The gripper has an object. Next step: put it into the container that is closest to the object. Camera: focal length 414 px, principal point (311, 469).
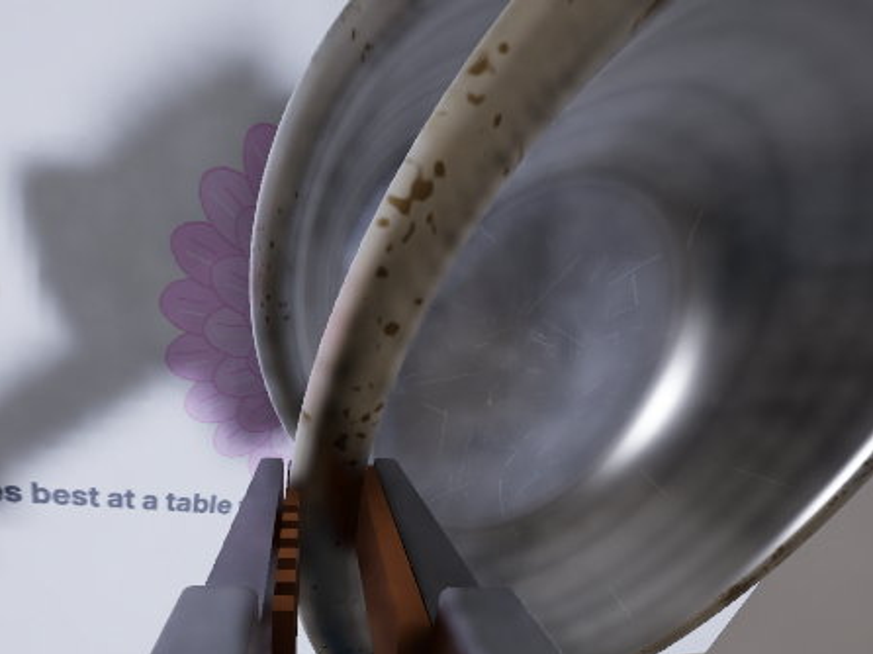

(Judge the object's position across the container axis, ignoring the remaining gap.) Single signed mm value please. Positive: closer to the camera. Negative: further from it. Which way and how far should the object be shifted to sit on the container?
-1.9
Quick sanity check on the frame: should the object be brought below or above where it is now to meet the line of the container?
Above
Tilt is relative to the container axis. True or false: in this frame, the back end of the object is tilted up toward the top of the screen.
False
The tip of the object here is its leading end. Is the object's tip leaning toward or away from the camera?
It's leaning toward the camera.
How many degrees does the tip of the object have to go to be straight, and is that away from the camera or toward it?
7°, away from the camera
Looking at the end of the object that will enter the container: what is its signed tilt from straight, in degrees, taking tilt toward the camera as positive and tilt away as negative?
7°
